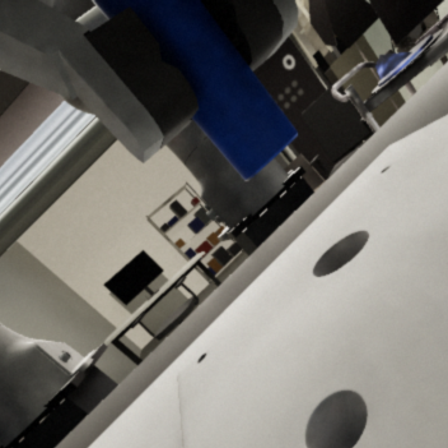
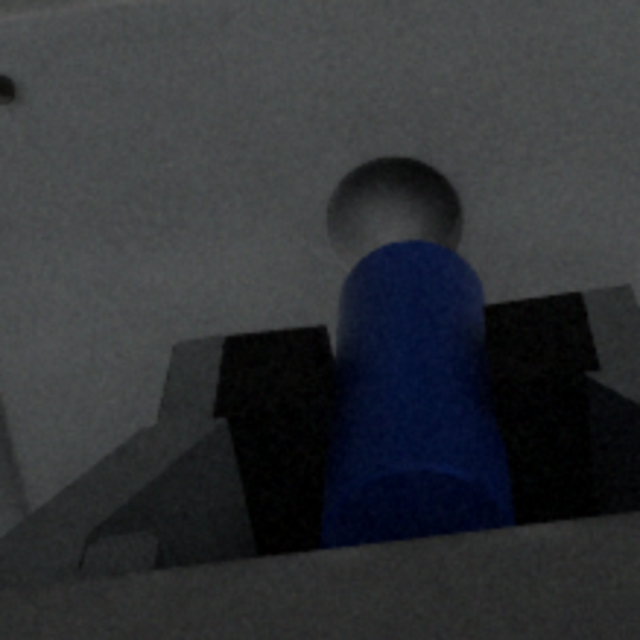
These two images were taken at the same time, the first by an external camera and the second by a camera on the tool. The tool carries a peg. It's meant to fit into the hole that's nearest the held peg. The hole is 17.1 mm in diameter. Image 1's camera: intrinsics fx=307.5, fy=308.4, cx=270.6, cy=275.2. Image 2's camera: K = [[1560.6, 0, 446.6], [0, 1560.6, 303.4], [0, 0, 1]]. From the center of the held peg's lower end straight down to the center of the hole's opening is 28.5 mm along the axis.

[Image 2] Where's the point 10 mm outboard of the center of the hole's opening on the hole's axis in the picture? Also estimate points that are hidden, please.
(395, 249)
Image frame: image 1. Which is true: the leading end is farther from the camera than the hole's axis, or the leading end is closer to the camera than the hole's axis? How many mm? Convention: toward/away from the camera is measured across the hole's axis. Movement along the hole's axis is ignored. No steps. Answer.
0.3 mm farther
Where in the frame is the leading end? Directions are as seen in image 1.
(272, 158)
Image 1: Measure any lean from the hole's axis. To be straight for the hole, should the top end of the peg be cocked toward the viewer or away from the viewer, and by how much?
Away from the viewer, 2°
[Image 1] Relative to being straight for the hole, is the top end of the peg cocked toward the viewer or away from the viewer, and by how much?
Toward the viewer, 2°
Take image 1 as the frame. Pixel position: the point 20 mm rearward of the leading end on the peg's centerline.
(212, 83)
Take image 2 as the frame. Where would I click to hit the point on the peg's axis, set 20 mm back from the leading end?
(415, 390)
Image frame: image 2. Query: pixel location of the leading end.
(412, 307)
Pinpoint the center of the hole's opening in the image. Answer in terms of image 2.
(394, 223)
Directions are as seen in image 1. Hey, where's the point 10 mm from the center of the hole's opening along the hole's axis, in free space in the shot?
(315, 223)
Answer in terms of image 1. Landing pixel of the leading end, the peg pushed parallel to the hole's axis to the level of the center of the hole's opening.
(344, 248)
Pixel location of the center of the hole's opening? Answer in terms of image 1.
(339, 253)
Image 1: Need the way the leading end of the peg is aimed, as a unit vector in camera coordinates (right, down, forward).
[0.65, 0.70, 0.29]
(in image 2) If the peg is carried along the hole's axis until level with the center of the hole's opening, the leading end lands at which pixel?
(407, 224)
